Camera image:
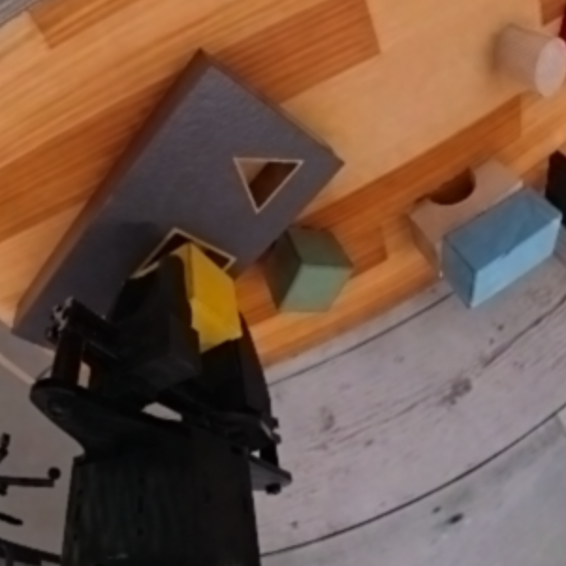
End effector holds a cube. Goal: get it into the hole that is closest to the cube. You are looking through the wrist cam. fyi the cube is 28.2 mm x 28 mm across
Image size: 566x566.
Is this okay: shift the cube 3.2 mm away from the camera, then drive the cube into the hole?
No. Swing the cube's tail end 5 degrees right, pivoting on its leading end. Twist it 14 degrees counterclockwise, as seen from its tail end. Then make that move, and guide it straight in.

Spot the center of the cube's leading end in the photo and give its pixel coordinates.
[184, 277]

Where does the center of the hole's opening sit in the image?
[183, 269]

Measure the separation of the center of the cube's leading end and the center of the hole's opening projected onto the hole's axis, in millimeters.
8.2 mm

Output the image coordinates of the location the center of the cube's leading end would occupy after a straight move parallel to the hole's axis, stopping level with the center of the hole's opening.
[181, 263]
